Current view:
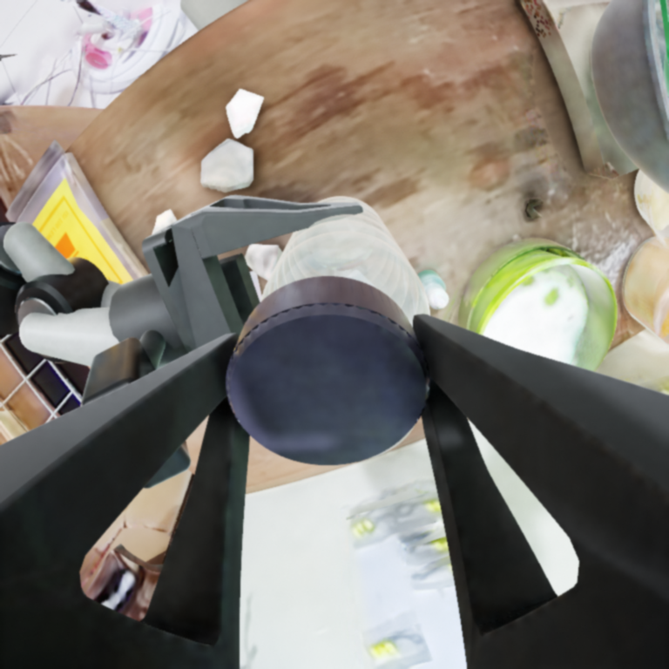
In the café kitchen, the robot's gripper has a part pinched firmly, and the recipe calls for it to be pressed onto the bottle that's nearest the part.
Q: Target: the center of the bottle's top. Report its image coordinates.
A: (348, 416)
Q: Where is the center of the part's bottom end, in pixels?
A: (327, 361)
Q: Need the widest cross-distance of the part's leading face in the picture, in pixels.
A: 177
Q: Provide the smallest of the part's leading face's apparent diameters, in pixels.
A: 149
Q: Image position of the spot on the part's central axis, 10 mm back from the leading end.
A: (328, 390)
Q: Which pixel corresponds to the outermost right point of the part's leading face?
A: (416, 358)
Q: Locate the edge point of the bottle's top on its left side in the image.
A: (276, 415)
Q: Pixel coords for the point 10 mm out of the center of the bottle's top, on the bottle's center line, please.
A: (349, 445)
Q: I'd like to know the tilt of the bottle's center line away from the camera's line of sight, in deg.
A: 43
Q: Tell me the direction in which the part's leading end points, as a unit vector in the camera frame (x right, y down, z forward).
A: [-0.02, -0.49, 0.87]
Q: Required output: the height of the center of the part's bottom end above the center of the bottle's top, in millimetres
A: 3.0
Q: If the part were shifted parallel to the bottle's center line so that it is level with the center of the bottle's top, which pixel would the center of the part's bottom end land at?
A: (328, 353)
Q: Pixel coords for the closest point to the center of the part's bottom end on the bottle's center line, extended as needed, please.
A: (348, 424)
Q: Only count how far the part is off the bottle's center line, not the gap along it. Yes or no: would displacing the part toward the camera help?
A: No
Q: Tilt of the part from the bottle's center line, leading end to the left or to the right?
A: Left
